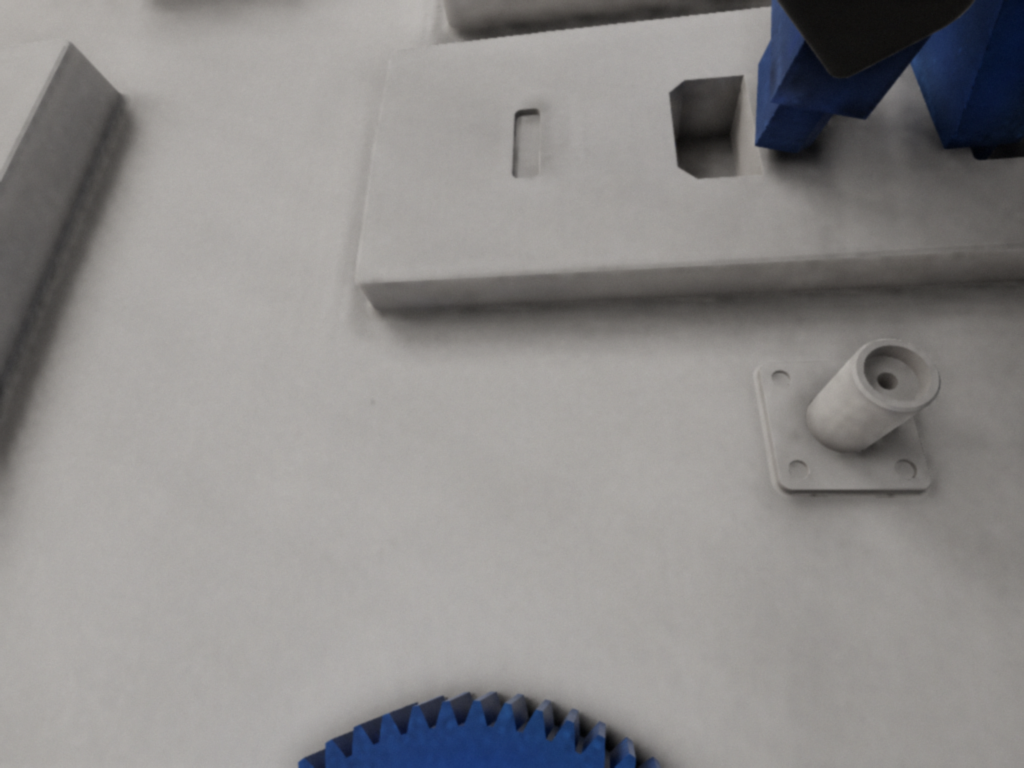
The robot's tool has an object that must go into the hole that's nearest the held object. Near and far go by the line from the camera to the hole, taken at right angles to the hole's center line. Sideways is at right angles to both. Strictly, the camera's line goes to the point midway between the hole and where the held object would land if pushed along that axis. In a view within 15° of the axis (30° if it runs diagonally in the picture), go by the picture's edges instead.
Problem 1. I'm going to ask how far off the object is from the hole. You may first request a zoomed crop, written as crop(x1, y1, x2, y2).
crop(590, 0, 1010, 420)
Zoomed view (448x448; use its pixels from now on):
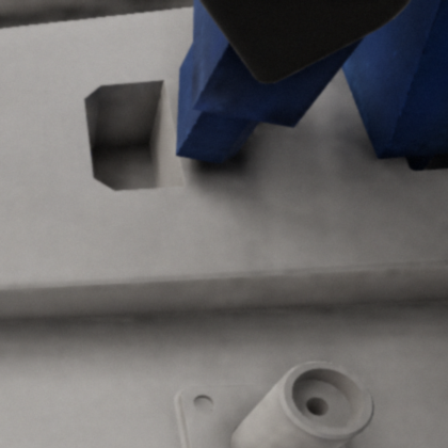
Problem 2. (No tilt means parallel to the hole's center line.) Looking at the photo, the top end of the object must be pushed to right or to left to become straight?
left
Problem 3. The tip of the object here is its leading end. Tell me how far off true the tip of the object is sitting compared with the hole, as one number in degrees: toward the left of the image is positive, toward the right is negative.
11°
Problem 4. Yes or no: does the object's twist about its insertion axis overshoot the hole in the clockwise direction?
Yes
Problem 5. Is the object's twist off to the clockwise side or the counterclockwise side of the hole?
clockwise
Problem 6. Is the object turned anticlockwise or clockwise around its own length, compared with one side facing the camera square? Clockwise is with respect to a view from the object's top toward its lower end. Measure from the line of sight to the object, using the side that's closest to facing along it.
Anticlockwise
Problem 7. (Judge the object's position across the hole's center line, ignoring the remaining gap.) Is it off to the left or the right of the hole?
right
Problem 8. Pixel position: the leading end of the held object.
[206, 115]
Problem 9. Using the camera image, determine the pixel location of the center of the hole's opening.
[131, 133]
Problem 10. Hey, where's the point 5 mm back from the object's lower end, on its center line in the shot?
[225, 83]
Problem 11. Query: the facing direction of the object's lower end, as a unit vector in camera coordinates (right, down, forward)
[-0.06, 0.38, 0.92]
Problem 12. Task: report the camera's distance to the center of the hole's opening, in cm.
9.9 cm
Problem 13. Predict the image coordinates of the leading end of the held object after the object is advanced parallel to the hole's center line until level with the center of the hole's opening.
[201, 129]
